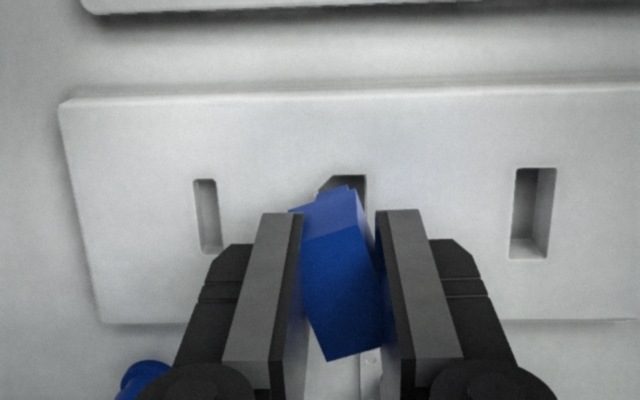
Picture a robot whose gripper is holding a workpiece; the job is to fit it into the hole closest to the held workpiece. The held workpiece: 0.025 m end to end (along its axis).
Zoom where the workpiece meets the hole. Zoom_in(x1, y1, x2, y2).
zoom_in(250, 150, 450, 350)
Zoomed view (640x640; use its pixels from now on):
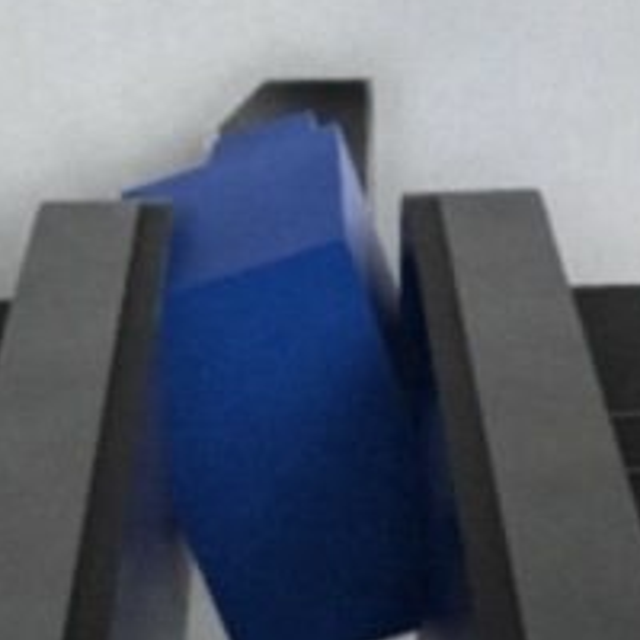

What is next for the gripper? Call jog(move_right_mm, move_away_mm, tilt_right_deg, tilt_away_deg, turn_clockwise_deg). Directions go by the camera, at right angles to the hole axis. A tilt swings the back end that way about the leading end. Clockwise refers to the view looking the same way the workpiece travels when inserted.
jog(-0.1, 0.2, -1, 1, 0)

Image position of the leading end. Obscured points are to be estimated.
[291, 252]

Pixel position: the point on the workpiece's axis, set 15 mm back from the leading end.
[292, 367]

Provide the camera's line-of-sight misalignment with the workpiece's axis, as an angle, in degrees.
23.8 degrees

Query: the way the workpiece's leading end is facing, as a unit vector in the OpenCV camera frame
[0.03, -0.36, 0.93]

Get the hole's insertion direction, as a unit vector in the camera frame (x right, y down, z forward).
[0.04, -0.37, 0.93]

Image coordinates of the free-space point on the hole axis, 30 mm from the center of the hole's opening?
[284, 475]

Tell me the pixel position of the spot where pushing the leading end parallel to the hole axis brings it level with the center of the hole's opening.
[292, 220]
